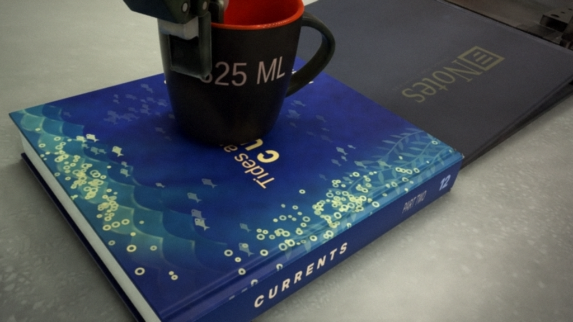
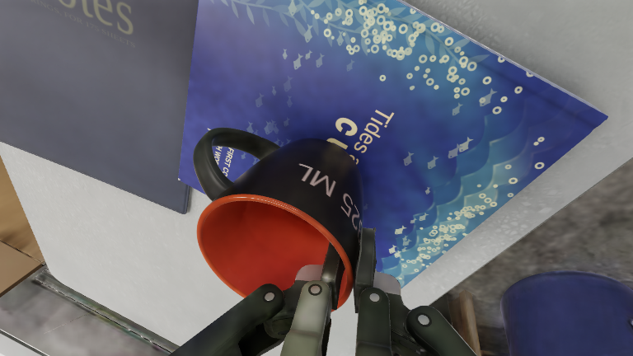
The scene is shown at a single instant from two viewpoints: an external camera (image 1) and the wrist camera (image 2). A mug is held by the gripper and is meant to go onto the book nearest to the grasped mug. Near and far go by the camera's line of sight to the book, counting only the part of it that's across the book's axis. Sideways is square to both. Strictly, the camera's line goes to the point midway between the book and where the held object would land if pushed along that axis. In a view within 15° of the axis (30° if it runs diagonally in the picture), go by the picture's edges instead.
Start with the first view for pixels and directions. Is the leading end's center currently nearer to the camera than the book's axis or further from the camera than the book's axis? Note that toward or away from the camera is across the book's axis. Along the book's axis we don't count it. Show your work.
The first view: leading end at (226, 116), book at (241, 133)
The second view: leading end at (316, 179), book at (327, 158)
Let g be the gap along the axis, d the offset away from the first view's camera, and s the offset to the right in the first view
s ≈ -11.6 mm
In the first view it looks 12.0 mm out along the axis: 0.82 g + 0.57 d + 0.01 s = 12.0
In the second view it looks 0.1 mm across the axis (right is positive): -0.61 d - 0.79 s = 0.1
Solving: g = 4.4 mm, d = 14.9 mm
=> Further
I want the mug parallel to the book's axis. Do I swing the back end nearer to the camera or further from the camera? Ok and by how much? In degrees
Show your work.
Leading end at (226, 116)
50 mm back along its center line: (228, 51)
If it were straight, that would be at (228, 50)
The difference has a component of 0.2 px nearer to the camera
At about 0.67 px/mm, that's 0.2 / 0.67 = 0.3 mm
Its back end leans asin(0.3 / 50) = 0° that way
=> 0°
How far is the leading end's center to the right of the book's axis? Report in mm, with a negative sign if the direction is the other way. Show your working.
Leading end at (226, 116), book at (241, 133)
Gap along the axis ≈ 4.6 mm
Pushed straight on, it lands at (225, 121)
Its miss has a component of 16.6 px to the left
Scale that way ≈ 1.43 px/mm
Offset = 16.6 / 1.43 = 11.6 mm
=> -11.6
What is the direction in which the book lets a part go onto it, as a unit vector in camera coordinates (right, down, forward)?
[-0.10, 0.79, 0.60]
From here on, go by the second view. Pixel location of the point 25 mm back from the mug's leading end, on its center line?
(306, 198)
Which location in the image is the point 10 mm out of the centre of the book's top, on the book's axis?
(324, 165)
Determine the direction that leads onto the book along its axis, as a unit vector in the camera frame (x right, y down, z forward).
[0.29, -0.53, 0.79]
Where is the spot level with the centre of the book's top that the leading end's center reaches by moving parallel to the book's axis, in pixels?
(318, 176)
